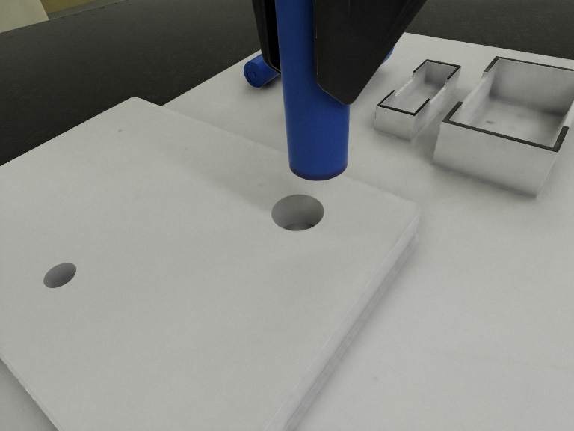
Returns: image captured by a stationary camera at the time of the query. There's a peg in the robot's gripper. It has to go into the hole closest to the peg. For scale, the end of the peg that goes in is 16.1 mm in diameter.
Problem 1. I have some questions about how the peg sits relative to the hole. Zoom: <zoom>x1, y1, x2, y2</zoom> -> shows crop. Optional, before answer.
<zoom>240, 80, 470, 310</zoom>
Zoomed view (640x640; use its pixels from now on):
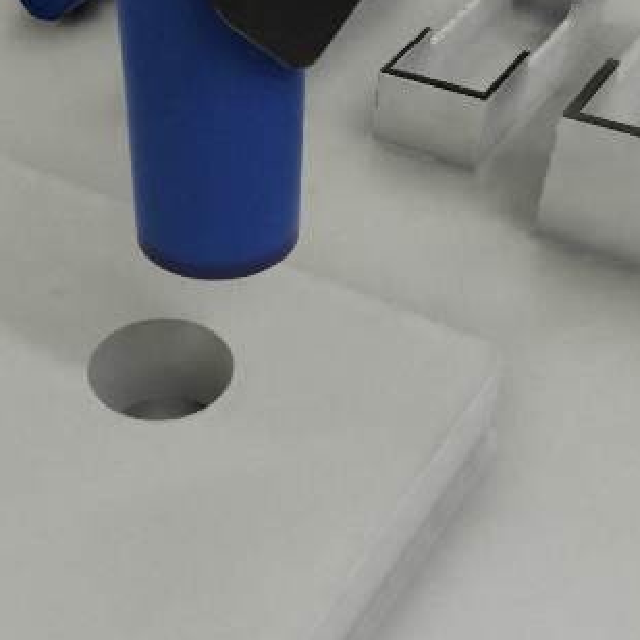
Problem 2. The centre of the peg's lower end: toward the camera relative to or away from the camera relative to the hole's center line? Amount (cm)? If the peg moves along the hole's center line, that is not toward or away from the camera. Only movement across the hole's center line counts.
0.44 cm toward
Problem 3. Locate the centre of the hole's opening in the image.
(160, 366)
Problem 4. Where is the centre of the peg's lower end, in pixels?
(217, 233)
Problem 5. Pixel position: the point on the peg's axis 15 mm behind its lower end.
(214, 95)
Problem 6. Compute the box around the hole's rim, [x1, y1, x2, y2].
[88, 318, 232, 418]
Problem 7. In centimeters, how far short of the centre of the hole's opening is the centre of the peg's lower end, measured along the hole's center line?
2.18 cm
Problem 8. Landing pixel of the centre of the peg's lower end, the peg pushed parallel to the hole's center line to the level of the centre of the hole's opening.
(221, 390)
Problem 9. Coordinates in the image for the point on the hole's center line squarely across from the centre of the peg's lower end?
(147, 211)
